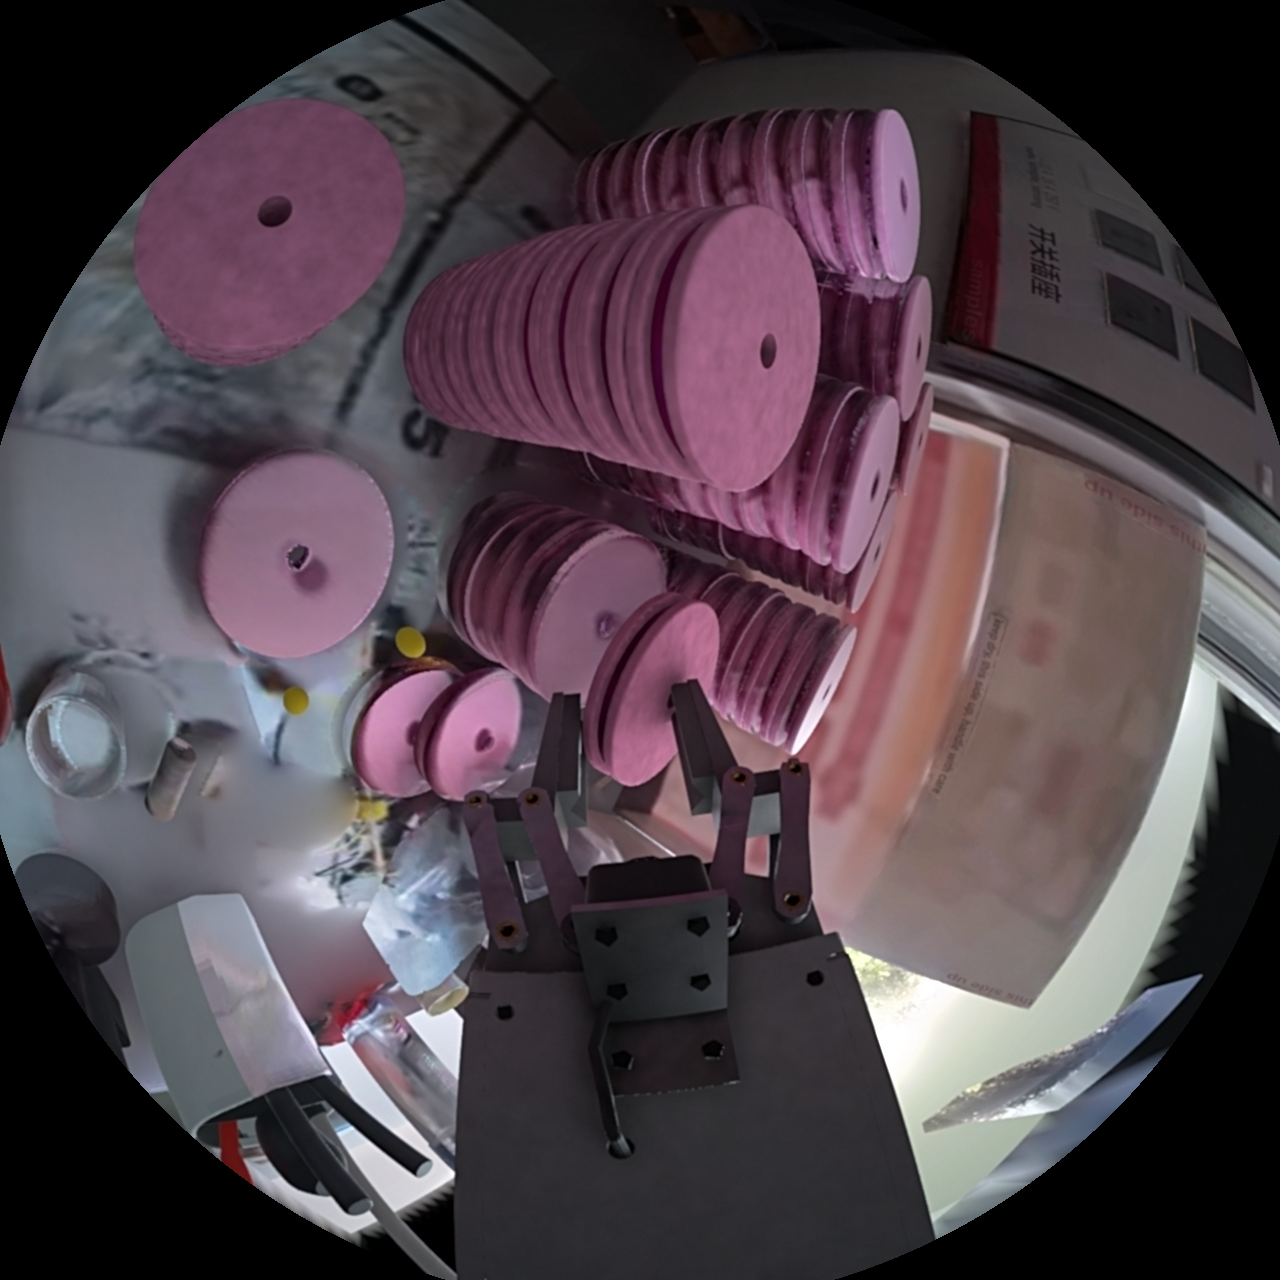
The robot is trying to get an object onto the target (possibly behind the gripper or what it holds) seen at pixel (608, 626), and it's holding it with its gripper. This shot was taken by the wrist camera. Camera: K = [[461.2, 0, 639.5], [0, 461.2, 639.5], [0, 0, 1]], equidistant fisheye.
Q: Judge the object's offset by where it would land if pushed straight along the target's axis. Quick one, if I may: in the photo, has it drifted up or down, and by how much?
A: Down, 14.9 mm
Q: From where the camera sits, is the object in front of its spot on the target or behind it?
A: behind
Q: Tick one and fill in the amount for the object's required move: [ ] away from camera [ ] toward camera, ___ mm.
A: Toward camera, 12.1 mm
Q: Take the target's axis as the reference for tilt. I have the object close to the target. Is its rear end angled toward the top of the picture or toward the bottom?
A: Top
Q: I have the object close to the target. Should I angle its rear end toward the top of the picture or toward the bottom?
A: Bottom
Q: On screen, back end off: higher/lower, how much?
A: Higher, 6°
